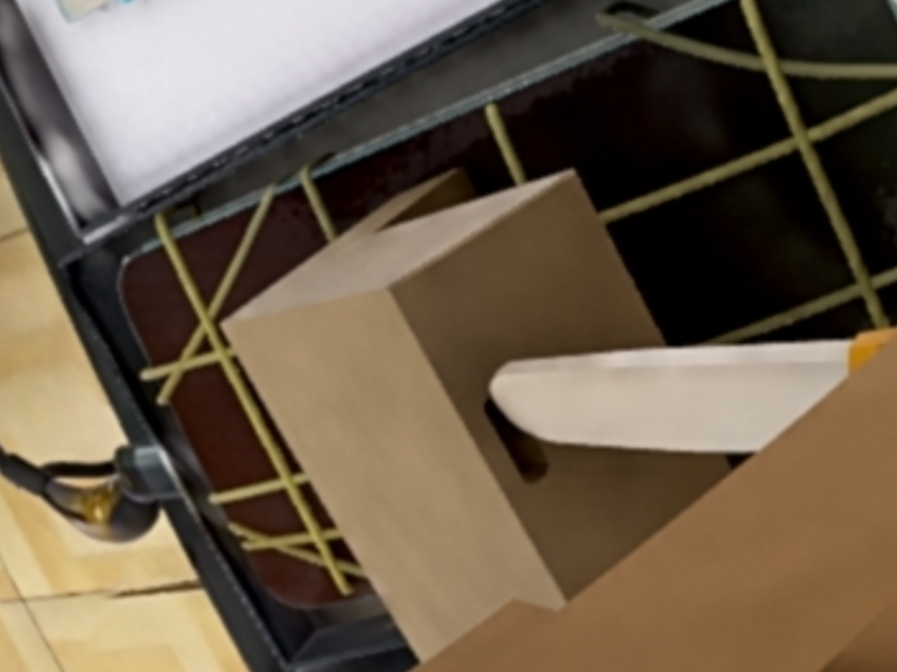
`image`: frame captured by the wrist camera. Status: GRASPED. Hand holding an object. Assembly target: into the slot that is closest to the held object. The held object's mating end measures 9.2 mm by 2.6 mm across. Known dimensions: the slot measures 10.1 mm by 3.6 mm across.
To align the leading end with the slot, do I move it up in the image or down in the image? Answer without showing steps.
Down
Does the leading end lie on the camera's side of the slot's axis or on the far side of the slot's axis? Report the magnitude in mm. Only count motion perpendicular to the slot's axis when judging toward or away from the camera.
5.0 mm to the camera's side
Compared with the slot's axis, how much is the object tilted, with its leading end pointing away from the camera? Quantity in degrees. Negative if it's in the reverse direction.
3.0
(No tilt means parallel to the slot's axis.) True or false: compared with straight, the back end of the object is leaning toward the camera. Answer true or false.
true
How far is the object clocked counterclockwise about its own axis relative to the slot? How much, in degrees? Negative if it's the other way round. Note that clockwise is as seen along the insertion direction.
9.4
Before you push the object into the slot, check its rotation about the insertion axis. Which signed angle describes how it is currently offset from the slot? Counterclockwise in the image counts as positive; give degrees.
+9.4°
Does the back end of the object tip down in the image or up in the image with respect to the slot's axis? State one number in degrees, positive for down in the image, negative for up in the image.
1.0
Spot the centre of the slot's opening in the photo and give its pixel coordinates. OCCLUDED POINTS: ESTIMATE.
(517, 437)
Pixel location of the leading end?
(507, 401)
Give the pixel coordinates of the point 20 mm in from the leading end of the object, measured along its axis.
(620, 399)
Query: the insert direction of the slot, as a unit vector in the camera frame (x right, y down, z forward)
[-0.52, 0.20, 0.83]
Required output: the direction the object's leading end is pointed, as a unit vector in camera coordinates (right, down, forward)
[-0.47, 0.19, 0.86]
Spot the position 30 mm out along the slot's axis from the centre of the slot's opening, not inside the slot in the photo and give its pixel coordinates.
(705, 435)
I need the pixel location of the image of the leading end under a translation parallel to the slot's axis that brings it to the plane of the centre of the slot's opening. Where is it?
(472, 402)
